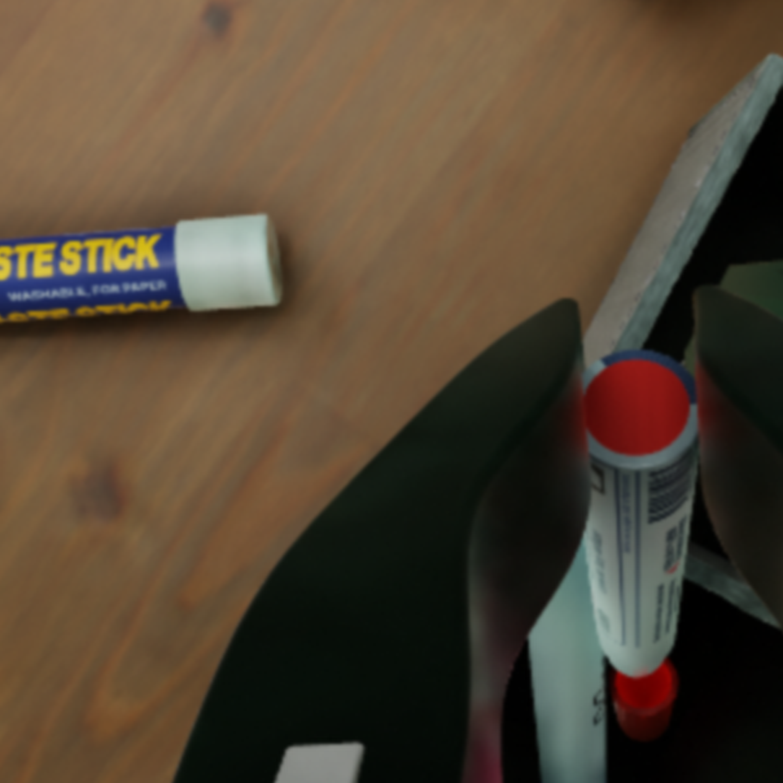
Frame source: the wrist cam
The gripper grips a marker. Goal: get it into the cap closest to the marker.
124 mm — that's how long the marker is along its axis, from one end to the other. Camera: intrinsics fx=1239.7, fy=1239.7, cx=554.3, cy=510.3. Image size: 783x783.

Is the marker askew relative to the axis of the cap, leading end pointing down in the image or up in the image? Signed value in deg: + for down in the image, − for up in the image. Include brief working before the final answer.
Leading end at (636, 671)
50 mm back along its center line: (636, 597)
If it were straight, that would be at (634, 599)
The difference has a component of 1.7 px up in the image
At about 5.35 px/mm, that's 1.7 / 5.35 = 0.3 mm
Its tail end leans asin(0.3 / 50) = 0° that way
Final answer: 0
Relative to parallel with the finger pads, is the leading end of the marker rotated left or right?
Left
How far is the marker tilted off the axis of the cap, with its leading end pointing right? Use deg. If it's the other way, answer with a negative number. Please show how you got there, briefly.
Leading end at (636, 671)
50 mm back along its center line: (636, 597)
If it were straight, that would be at (634, 599)
The difference has a component of 1.9 px right
At about 5.62 px/mm, that's 1.9 / 5.62 = 0.3 mm
Its tail end leans asin(0.3 / 50) = 0° that way
Final answer: 0
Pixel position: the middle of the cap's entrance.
(643, 681)
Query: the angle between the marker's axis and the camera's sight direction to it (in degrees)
15°
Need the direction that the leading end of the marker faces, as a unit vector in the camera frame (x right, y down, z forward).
[0.06, 0.38, 0.92]
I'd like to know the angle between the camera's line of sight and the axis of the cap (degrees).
14°
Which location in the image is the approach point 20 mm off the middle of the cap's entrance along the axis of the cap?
(643, 657)
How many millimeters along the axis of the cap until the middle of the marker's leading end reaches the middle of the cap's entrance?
Unclear from nearly end-on: probably 0 to 21 mm. A side view would help.
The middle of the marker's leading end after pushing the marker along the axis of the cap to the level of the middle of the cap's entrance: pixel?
(636, 679)
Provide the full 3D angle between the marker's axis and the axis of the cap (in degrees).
1°
